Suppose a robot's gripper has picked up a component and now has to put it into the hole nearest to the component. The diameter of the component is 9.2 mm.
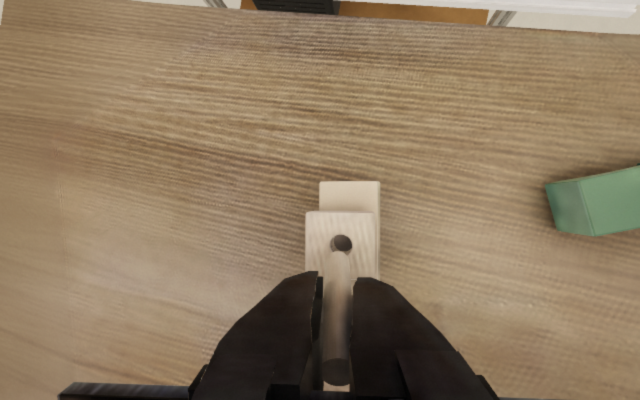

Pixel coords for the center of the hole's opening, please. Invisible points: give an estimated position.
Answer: [340, 245]
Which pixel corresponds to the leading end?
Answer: [337, 260]
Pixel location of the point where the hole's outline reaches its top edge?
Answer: [340, 234]
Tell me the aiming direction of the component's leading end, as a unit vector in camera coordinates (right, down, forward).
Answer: [0.06, -0.35, 0.94]
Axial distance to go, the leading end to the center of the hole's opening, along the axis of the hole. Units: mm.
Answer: Can't tell exactly when looking along the axis: about 0 to 13 mm. A side view would settle it.
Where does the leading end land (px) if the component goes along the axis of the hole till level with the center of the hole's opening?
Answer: [340, 256]
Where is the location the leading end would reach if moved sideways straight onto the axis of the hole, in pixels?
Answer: [338, 249]
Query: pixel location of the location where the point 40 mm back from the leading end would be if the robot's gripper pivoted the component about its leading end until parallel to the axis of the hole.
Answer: [319, 294]
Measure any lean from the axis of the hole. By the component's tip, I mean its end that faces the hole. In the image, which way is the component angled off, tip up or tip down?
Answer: Tip up
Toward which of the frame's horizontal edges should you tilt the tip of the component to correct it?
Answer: Toward the bottom edge
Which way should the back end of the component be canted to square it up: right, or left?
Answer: It should be canted left.
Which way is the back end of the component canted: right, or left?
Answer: It's canted right.
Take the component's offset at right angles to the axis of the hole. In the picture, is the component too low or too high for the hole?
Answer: It's too low in the picture.
